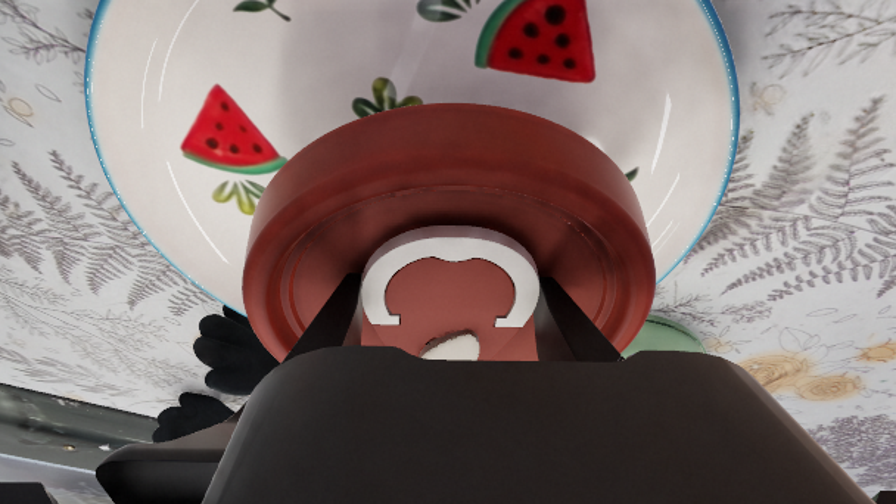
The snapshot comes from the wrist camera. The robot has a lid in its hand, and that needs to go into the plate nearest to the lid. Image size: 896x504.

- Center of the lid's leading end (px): [445, 269]
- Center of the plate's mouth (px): [408, 203]
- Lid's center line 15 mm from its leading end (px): [447, 308]
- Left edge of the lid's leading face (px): [253, 263]
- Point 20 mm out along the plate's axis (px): [403, 246]
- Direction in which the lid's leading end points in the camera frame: [0.00, -0.75, 0.67]
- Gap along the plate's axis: 28 mm
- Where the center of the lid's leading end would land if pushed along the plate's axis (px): [448, 206]
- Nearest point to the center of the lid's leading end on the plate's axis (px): [401, 266]
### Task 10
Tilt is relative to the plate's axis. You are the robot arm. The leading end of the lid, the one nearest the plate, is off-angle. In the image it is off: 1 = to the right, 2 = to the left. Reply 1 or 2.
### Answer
2
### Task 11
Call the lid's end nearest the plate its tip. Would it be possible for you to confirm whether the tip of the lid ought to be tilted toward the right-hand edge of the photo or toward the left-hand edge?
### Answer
It ought to be tilted toward the right-hand edge.
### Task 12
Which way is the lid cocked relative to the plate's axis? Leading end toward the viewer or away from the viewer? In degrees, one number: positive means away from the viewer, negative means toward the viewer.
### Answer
1
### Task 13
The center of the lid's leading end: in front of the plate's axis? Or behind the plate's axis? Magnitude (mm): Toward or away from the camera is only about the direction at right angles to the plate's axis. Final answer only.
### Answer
0 mm
